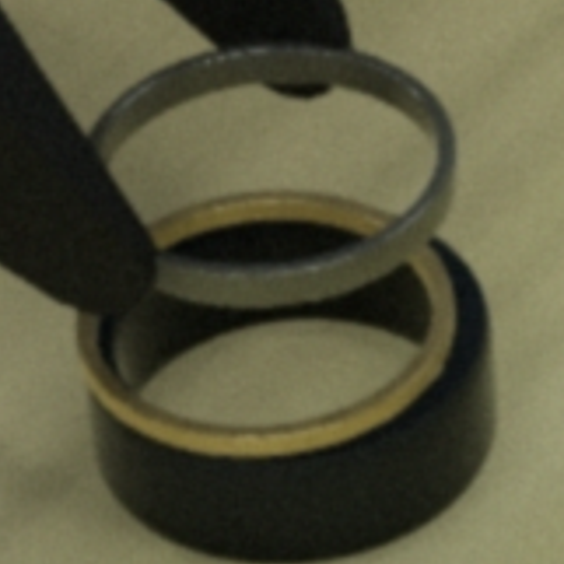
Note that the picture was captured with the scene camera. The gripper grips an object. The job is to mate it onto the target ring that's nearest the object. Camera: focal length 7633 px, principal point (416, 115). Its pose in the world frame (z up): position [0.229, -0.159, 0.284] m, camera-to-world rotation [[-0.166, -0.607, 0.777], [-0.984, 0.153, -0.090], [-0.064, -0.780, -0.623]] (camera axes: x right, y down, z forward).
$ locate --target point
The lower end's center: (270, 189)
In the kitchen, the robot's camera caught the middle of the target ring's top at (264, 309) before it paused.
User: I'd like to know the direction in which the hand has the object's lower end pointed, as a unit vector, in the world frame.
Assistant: [-0.01, 0.00, -1.00]
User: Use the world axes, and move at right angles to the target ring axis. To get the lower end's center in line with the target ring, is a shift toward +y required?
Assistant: yes
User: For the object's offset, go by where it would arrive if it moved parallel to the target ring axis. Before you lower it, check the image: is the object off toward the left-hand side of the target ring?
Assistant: No
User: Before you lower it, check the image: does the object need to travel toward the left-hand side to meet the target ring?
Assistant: Yes
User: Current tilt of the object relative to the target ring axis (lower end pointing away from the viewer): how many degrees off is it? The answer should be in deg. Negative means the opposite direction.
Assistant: -1
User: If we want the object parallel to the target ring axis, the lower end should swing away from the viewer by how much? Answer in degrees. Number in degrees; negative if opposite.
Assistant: +1
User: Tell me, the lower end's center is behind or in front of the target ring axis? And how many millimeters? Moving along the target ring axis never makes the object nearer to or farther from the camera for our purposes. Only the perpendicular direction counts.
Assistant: 0.3 mm in front
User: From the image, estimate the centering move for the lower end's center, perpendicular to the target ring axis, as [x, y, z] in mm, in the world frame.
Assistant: [0.4, 1.0, 0.0]
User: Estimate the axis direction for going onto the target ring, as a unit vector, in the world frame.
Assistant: [0.00, 0.00, -1.00]
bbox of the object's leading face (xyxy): [81, 73, 459, 308]
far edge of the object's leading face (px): (258, 74)
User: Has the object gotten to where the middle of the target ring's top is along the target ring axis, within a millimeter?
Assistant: no
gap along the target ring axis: 8.8 mm
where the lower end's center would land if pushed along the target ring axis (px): (282, 310)
